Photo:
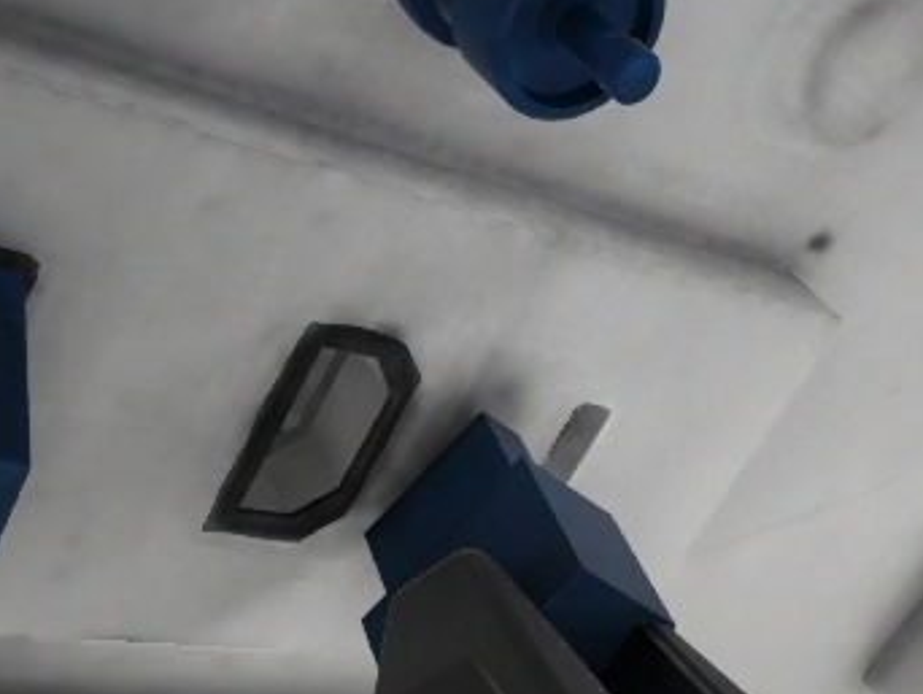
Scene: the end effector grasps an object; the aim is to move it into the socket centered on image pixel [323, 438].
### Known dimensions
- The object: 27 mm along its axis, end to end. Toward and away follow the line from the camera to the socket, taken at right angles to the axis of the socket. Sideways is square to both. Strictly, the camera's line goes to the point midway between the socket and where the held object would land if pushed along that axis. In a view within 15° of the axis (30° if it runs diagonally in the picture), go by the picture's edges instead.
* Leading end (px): (451,491)
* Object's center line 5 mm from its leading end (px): (466,523)
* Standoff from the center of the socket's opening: 3.8 mm
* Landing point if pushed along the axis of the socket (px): (433,466)
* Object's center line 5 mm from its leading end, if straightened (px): (475,525)
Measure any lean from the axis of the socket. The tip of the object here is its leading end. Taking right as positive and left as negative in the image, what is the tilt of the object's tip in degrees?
7°
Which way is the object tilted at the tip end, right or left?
Right
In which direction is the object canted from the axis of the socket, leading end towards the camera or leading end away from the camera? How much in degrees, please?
Away, 10 degrees
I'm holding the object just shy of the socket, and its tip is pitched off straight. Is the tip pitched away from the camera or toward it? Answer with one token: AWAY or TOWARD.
AWAY
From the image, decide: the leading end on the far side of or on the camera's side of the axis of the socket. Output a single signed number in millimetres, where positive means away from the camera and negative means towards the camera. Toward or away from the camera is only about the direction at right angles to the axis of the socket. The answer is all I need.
11.6
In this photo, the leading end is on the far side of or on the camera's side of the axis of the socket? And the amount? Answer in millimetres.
Far side, 11.6 mm
